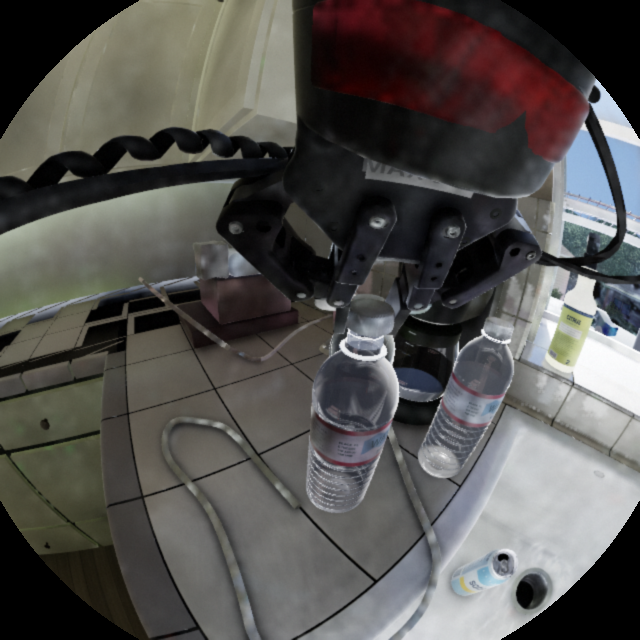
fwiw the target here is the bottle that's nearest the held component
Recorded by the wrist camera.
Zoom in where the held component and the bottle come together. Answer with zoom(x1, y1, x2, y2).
zoom(340, 290, 440, 390)
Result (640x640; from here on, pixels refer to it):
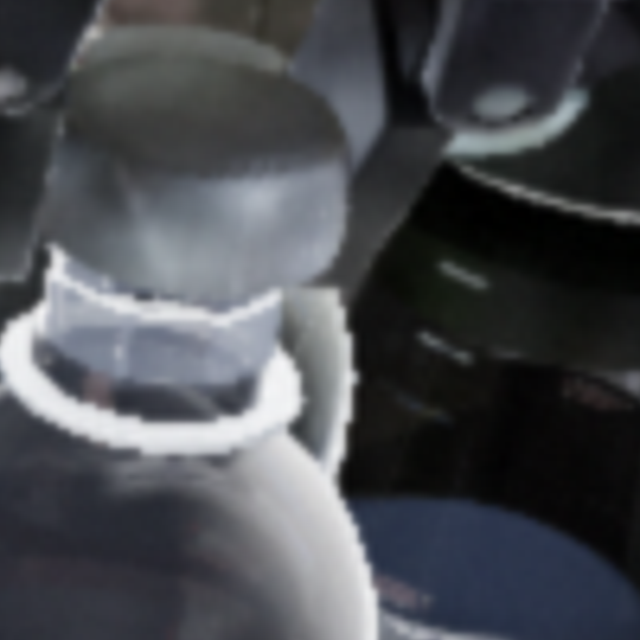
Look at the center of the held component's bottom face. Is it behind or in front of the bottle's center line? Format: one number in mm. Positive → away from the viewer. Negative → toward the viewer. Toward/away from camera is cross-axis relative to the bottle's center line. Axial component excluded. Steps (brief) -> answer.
Lower end at x=184, y=218, bottle at x=165, y=269
Gap along the axis ≈ 8.0 mm
Pushed straight on, it lands at x=172, y=294
Its miss has a component of 24.0 px toward the viewer
Scale that way ≈ 4.15 px/mm
Offset = 24.0 / 4.15 = 5.8 mm
Answer: -5.8
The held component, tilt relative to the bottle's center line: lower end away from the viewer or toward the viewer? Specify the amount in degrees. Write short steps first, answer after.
Lower end at x=184, y=218
10 mm back along its center line: x=198, y=123
If it were straight, that would be at x=199, y=119
The difference has a component of 3.5 px toward the viewer
At about 3.41 px/mm, that's 3.5 / 3.41 = 1.0 mm
Its tail end leans asin(1.0 / 10) = 6° that way, so its lower end points away from the viewer
Answer: Away, 6°
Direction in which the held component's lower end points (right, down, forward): [-0.04, 0.88, 0.46]
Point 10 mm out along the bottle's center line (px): x=179, y=176
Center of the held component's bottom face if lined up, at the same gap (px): x=176, y=195
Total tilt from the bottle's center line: 6°
